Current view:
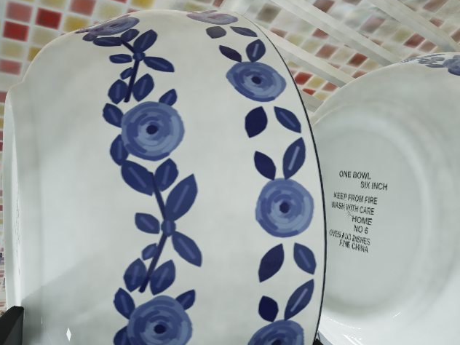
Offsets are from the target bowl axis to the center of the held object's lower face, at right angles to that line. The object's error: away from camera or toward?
Away from the camera.
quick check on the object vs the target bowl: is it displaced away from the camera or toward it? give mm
away from the camera, 26.2 mm
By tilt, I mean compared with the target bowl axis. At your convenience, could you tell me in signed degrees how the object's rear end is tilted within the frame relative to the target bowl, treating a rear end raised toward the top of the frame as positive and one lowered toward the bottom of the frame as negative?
-5.7°
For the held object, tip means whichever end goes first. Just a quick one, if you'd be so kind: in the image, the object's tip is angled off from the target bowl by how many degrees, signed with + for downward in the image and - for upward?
-5.7°
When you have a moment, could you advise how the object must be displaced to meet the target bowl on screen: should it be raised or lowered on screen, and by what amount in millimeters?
Raised, 2.3 mm
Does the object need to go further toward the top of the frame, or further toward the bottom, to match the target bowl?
Further toward the top
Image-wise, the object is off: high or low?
Low
